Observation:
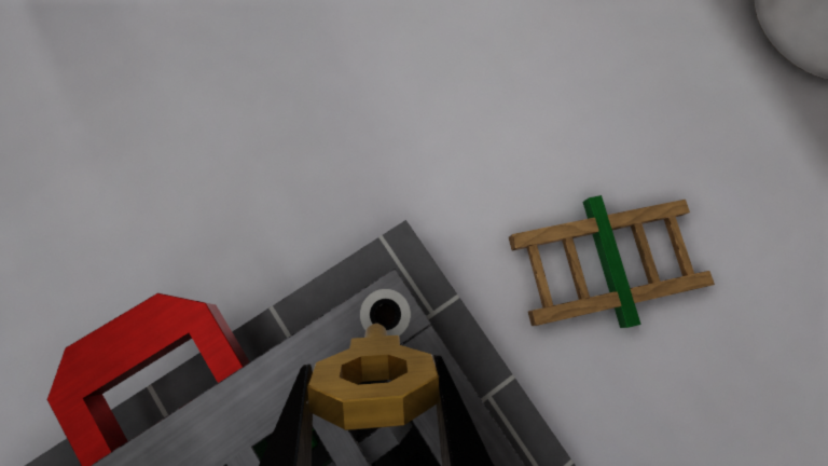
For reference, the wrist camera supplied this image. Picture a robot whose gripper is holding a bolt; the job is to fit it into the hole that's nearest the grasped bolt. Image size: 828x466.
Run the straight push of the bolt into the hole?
No. Swing the bolt's upper end 20 degrees toward the top of the picture, pivoting on its leading end. Shift the bolt 2.7 mm to the right and 4.5 mm toward the top of the picture. Then guide it straight in.

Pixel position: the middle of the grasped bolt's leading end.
(376, 329)

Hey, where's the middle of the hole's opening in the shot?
(385, 314)

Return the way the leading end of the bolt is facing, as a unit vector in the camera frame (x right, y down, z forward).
[-0.07, -0.14, 0.99]

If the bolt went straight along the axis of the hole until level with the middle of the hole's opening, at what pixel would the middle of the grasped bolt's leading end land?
(376, 329)

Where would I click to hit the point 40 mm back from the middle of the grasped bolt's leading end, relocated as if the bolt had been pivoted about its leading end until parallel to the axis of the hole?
(377, 326)
